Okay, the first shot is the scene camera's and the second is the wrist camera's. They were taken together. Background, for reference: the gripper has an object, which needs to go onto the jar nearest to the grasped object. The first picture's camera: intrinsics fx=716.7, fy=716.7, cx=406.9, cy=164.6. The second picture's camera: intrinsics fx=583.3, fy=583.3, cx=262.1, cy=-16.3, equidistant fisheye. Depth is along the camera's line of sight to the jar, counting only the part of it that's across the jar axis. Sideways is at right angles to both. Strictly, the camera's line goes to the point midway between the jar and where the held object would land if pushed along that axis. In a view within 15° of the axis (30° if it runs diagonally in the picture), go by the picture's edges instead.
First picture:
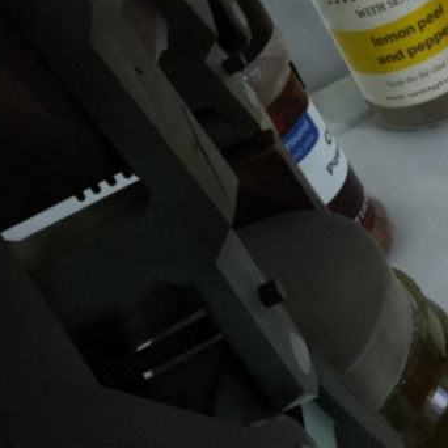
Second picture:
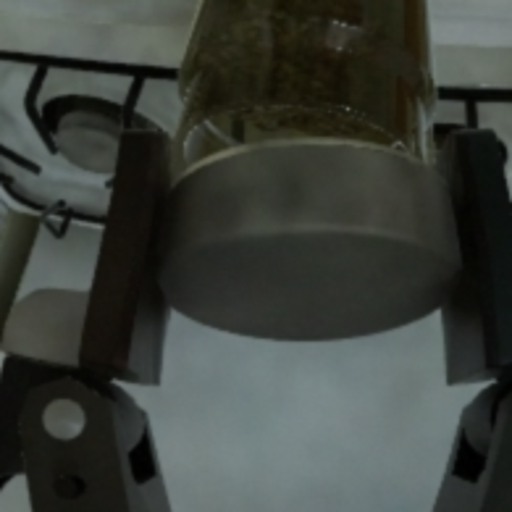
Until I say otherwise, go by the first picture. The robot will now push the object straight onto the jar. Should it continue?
No. Tilt the object's back end 3° left and 7° away from the camera, pivoting on its leading end. Move the object 0.58 cm right. Then guide it straight on.
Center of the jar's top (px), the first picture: [332, 341]
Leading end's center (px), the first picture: [295, 345]
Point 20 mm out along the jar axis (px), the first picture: [283, 277]
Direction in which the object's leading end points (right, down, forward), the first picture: [0.27, 0.69, 0.67]
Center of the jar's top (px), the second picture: [297, 173]
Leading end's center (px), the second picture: [307, 220]
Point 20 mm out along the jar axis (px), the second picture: [280, 296]
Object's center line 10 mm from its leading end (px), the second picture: [307, 278]
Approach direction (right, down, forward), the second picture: [0.14, -0.68, 0.72]
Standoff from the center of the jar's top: 0.56 cm
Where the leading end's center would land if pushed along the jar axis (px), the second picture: [311, 189]
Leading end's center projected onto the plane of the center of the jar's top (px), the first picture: [309, 362]
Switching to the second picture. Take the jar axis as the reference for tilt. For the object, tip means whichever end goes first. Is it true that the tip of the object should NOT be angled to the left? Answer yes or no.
yes
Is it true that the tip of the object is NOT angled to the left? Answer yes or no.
no
